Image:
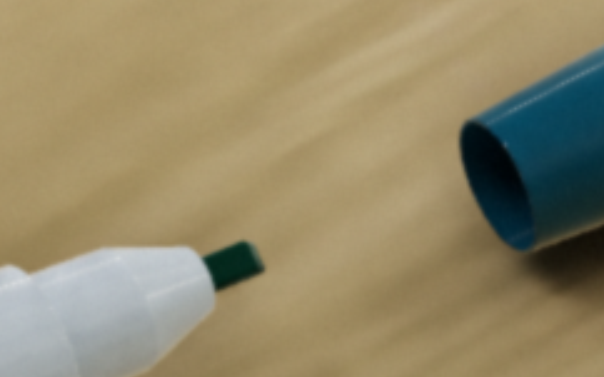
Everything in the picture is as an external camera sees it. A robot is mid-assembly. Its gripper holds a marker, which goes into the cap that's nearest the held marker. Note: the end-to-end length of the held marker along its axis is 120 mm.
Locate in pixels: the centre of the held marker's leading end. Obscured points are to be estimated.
(264, 252)

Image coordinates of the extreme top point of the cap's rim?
(468, 123)

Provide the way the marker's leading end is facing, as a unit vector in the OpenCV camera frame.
[0.86, -0.34, 0.39]

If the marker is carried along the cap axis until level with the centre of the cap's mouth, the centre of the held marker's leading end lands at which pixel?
(492, 148)

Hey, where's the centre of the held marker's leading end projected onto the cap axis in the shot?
(270, 290)

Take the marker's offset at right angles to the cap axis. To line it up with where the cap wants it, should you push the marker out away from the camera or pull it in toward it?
Push out

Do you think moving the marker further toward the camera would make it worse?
Yes

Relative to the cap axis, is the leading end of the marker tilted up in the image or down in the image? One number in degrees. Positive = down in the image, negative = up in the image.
+2

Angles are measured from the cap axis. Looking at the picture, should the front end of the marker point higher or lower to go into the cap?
higher

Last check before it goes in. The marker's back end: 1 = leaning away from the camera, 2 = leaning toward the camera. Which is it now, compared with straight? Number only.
2

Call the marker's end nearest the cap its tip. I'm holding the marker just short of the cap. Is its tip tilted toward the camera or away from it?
Away from the camera.
